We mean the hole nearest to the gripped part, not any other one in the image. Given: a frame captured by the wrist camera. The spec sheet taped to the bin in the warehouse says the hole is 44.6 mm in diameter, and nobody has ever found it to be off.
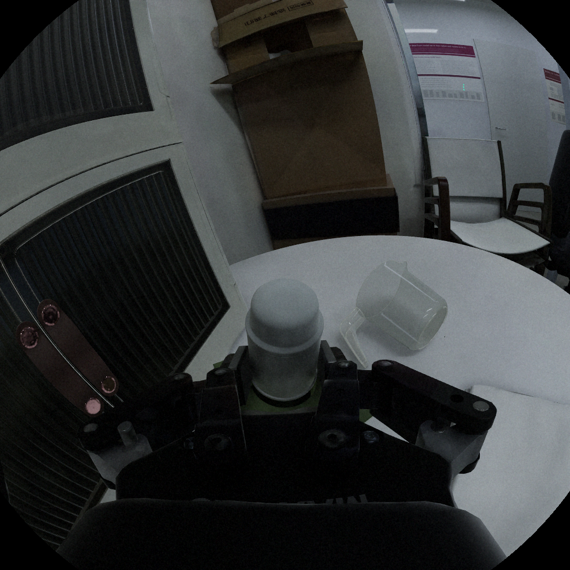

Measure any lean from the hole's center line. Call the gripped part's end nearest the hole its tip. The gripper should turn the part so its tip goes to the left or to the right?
So the tip goes to the left.

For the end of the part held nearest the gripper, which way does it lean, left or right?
left

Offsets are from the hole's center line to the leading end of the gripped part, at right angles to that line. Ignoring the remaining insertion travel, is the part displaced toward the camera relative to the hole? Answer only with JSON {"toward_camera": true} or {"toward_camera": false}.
{"toward_camera": false}

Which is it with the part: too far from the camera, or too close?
Too far from the camera, 2.1 mm.

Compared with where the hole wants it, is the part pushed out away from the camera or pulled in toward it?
Pushed out

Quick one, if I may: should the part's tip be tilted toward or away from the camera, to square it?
Toward

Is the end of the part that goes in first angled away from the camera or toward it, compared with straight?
away

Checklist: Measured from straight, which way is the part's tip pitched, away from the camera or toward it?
The tip is pitched 6° away from the camera.
